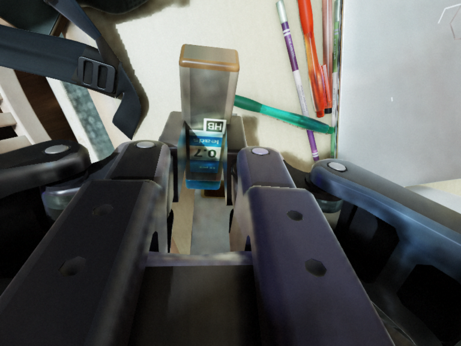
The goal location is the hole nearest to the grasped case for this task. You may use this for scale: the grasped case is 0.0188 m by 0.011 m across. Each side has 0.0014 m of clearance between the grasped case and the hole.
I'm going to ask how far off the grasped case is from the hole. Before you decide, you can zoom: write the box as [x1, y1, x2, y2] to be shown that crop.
[120, 40, 350, 270]
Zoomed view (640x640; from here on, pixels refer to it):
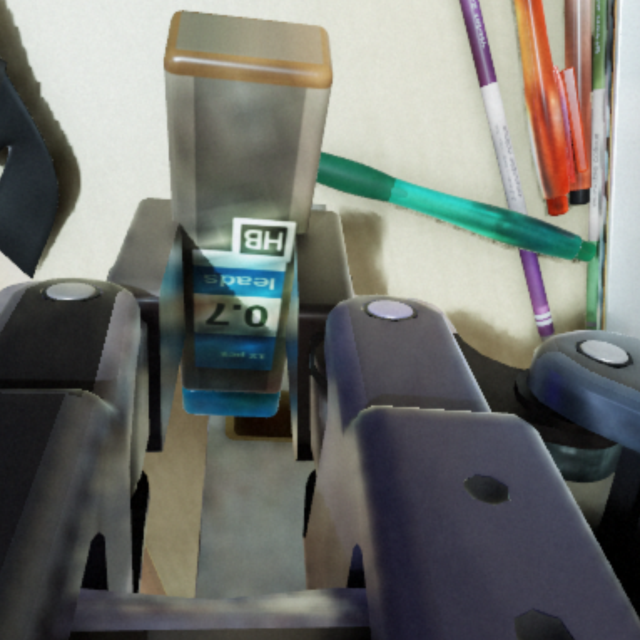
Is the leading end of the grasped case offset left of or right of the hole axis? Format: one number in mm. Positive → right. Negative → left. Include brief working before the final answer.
Leading end at [231, 396], hole at [281, 415]
Gap along the axis ≈ 15.0 mm
Pushed straight in, it lands at [228, 445]
Its miss has a component of 49.7 px left
Scale that way ≈ 4.43 px/mm
Offset = 49.7 / 4.43 = 11.2 mm
=> -11.2
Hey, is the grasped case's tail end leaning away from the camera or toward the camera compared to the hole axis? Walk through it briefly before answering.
If it were straight, the grasped case would be seen about 45° from end-on
It's seen about 33° from end-on
Its tail end leans 45 - 33 = 12° toward the camera, so its leading end points away from the camera
=> Toward
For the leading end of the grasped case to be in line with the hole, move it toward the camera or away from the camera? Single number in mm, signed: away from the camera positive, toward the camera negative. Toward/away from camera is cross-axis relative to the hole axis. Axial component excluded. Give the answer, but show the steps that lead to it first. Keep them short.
Leading end at [231, 396], hole at [281, 415]
Gap along the axis ≈ 15.0 mm
Pushed straight in, it lands at [228, 445]
Its miss has a component of 34.6 px toward the camera
Scale that way ≈ 3.3 px/mm
Offset = 34.6 / 3.3 = 10.5 mm
=> 10.5
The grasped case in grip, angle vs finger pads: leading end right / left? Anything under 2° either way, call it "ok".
ok
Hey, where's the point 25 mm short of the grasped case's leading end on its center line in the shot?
[235, 317]
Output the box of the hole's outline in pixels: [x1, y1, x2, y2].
[233, 392, 329, 439]
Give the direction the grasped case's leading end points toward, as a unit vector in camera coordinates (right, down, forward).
[-0.13, 0.58, 0.80]
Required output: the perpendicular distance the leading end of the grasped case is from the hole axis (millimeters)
15.4
